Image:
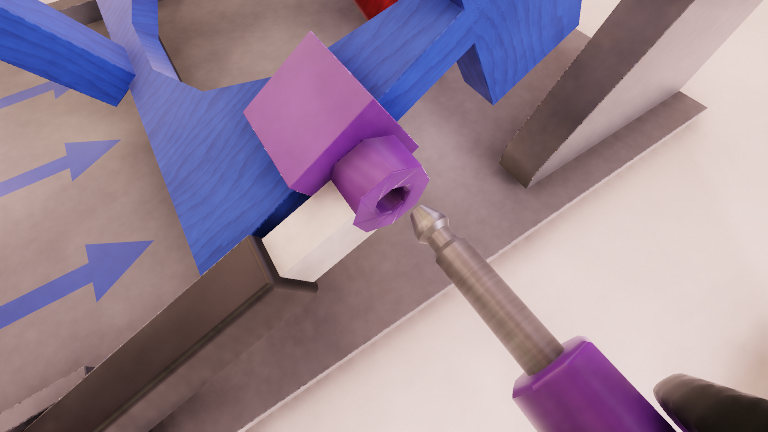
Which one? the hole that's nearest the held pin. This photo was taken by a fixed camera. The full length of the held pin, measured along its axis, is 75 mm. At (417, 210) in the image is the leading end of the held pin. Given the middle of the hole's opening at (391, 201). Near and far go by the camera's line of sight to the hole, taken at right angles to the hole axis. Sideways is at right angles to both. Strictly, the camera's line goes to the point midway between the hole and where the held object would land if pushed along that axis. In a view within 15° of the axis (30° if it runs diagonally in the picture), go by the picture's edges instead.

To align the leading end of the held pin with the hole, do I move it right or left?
Left

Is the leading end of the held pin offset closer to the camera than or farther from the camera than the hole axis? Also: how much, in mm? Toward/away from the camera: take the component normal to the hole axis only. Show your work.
Leading end at (417, 210), hole at (391, 201)
Gap along the axis ≈ 8.2 mm
Pushed straight in, it lands at (395, 185)
Its miss has a component of 9.7 px closer to the camera
Scale that way ≈ 1.8 px/mm
Offset = 9.7 / 1.8 = 5.4 mm
Answer: Closer, 5.4 mm

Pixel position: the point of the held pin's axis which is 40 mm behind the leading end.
(557, 375)

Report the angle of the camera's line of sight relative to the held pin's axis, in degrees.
68°

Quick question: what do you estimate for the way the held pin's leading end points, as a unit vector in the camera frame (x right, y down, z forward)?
[-0.56, -0.71, 0.43]

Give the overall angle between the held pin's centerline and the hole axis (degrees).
2°
